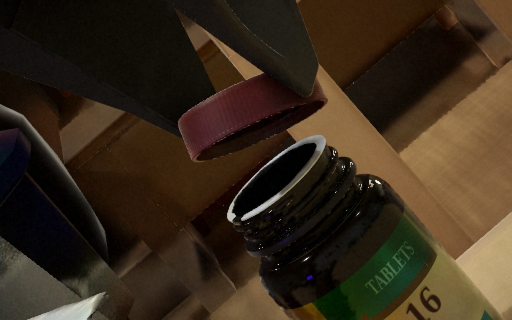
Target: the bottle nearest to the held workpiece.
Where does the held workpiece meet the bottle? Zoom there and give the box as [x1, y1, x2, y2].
[130, 10, 440, 320]
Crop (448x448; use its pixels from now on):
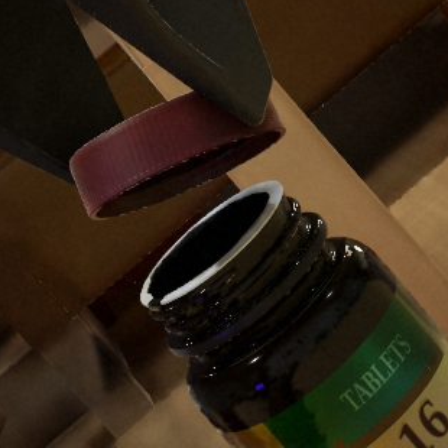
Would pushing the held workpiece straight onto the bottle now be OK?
Not yet. Tilt the held workpiece's top 17° left and 22° closer to the camera, pivoting on its lower end. Move the held workpiece 5 mm left and 20 mm farther from the camera. Then push it straight on.
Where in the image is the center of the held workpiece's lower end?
(188, 175)
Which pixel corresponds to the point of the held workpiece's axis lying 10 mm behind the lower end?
(167, 127)
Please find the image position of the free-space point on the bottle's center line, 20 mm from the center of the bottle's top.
(144, 167)
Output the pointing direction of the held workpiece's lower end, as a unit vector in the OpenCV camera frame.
[0.41, 0.91, -0.12]
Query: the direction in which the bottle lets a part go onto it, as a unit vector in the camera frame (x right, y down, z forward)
[0.64, 0.73, 0.25]
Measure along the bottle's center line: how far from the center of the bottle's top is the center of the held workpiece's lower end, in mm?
18 mm
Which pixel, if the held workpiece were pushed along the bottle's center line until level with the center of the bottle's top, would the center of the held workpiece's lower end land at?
(247, 243)
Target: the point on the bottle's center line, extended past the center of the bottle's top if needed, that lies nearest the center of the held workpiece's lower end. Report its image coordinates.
(152, 175)
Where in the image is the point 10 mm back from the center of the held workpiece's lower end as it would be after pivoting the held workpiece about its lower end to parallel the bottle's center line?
(154, 136)
